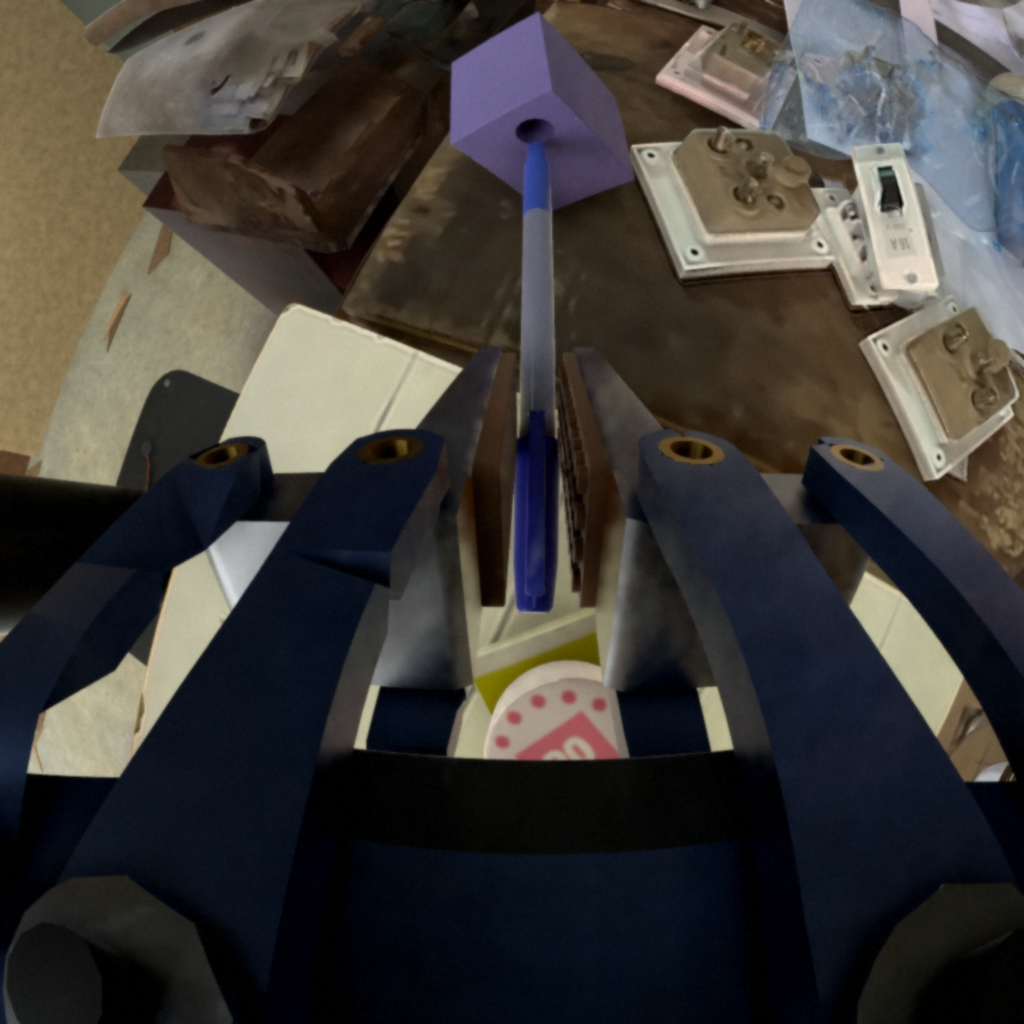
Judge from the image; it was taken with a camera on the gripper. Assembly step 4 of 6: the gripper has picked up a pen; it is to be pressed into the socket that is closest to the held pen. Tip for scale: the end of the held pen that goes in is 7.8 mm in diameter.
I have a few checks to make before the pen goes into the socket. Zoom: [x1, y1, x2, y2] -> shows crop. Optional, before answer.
[470, 90, 620, 240]
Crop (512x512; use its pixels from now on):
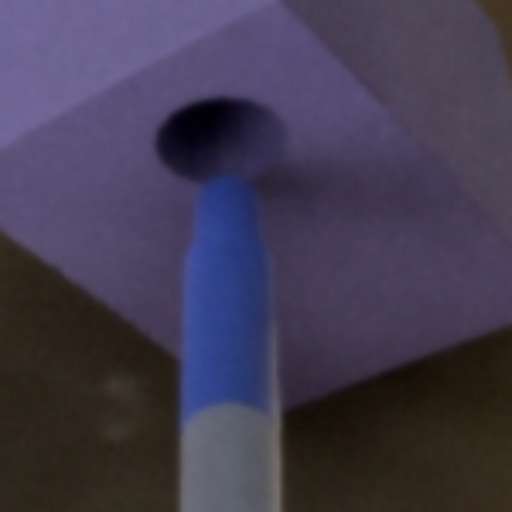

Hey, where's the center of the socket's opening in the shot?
(221, 141)

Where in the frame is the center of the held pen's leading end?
(227, 193)

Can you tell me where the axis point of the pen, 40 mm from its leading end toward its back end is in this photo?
(230, 460)

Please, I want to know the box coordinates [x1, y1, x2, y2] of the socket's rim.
[155, 97, 288, 184]

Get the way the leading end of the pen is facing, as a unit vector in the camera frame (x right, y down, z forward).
[0.02, -0.97, 0.24]

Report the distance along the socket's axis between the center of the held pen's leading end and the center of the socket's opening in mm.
3.2 mm

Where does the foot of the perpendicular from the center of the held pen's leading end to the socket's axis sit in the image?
(224, 163)

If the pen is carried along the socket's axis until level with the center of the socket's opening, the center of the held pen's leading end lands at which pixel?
(225, 171)

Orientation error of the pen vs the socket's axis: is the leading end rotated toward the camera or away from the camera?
Away

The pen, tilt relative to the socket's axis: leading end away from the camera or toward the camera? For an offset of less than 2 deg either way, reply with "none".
Away

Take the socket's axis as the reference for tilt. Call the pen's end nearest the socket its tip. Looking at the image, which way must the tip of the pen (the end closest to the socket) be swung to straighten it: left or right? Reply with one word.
left

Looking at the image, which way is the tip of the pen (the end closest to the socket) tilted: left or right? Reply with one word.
right

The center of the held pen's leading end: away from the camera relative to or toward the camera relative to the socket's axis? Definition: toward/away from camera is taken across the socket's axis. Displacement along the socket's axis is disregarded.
Away

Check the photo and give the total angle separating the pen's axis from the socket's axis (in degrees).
12.6 deg
